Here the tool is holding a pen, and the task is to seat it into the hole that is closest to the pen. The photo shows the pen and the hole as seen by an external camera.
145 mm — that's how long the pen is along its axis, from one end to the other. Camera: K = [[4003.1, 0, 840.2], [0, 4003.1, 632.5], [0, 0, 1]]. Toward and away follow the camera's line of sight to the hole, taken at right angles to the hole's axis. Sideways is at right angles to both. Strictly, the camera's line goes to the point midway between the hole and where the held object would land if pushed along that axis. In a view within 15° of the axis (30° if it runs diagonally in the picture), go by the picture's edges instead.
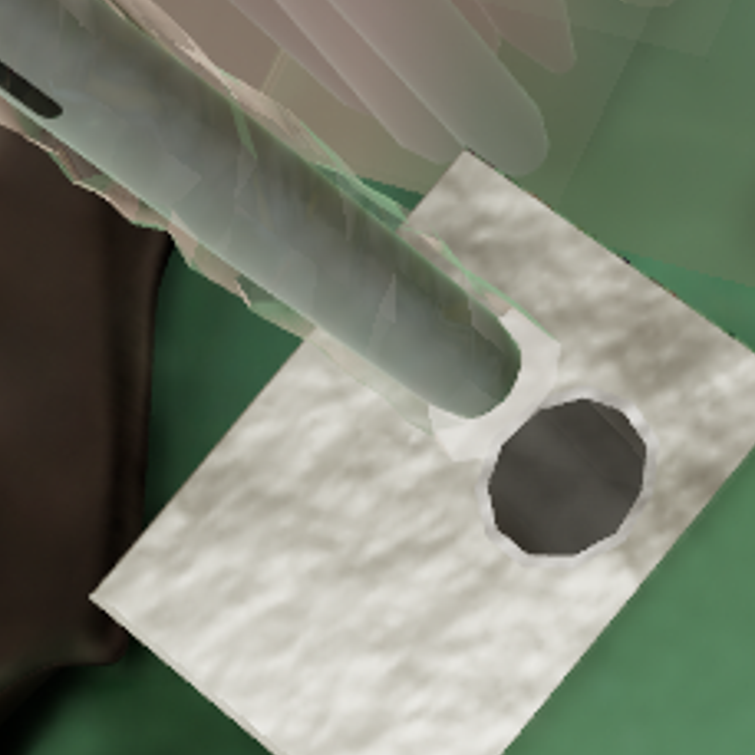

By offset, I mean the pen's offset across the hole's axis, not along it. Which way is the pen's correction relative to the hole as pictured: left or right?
Left
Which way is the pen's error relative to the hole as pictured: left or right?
Right
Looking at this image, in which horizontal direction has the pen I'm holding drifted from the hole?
To the right.
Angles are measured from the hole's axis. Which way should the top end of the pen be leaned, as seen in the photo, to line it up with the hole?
Right
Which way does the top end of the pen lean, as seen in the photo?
Left
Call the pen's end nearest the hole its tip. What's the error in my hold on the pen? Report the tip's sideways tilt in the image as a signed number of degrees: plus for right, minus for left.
6°
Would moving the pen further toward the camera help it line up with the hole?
No
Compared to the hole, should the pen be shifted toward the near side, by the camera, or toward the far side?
Toward the far side, 2.7 mm.
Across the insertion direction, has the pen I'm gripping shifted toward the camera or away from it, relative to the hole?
It has shifted toward the camera.
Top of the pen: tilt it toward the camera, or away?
Toward
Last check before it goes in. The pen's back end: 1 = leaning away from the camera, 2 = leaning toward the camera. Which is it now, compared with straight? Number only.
1
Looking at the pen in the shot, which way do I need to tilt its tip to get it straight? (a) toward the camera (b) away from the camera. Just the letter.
b
